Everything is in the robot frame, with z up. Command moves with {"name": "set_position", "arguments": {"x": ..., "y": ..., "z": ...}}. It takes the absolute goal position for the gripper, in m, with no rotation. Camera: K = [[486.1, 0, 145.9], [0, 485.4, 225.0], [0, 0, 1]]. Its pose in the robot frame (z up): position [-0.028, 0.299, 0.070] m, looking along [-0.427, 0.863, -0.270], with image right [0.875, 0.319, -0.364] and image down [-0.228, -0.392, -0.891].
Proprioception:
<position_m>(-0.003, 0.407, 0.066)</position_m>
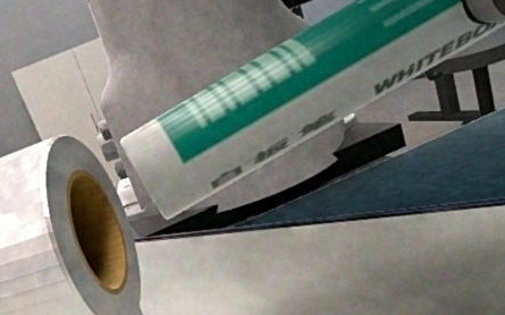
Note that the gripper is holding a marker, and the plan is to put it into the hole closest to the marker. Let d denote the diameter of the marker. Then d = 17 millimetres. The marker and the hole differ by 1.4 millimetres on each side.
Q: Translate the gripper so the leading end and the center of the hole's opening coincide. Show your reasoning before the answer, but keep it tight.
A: Now at (-0.003, 0.407, 0.066)
Move by (-0.005, -0.013, -0.003)
x: -0.003 - 0.005 = -0.008
y: 0.407 - 0.013 = 0.394
z: 0.066 - 0.003 = 0.063
So: {"name": "set_position", "arguments": {"x": -0.008, "y": 0.394, "z": 0.063}}
